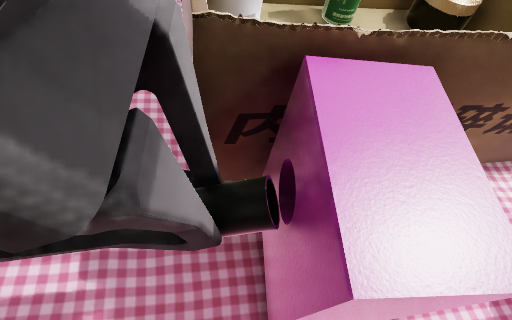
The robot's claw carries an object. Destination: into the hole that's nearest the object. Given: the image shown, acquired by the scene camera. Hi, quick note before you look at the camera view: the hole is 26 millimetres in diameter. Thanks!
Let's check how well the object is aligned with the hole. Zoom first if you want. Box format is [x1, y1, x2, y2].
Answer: [160, 120, 320, 280]
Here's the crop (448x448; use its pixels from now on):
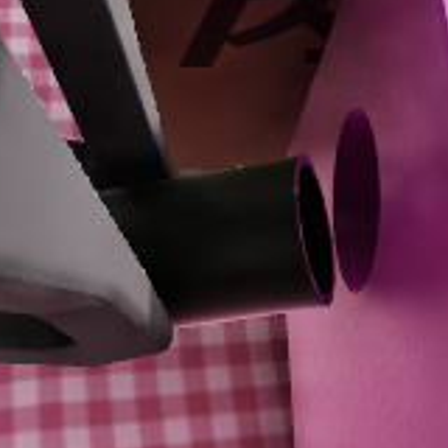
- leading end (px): [316, 229]
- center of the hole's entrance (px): [353, 199]
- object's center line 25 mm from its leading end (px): [149, 256]
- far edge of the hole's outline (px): [332, 200]

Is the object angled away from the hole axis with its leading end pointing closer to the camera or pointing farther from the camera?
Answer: closer
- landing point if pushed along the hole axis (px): [354, 229]
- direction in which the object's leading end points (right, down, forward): [0.96, -0.19, -0.23]

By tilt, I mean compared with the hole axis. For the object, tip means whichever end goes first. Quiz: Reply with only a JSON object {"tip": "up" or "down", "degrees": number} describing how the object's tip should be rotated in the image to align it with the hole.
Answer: {"tip": "down", "degrees": 10}
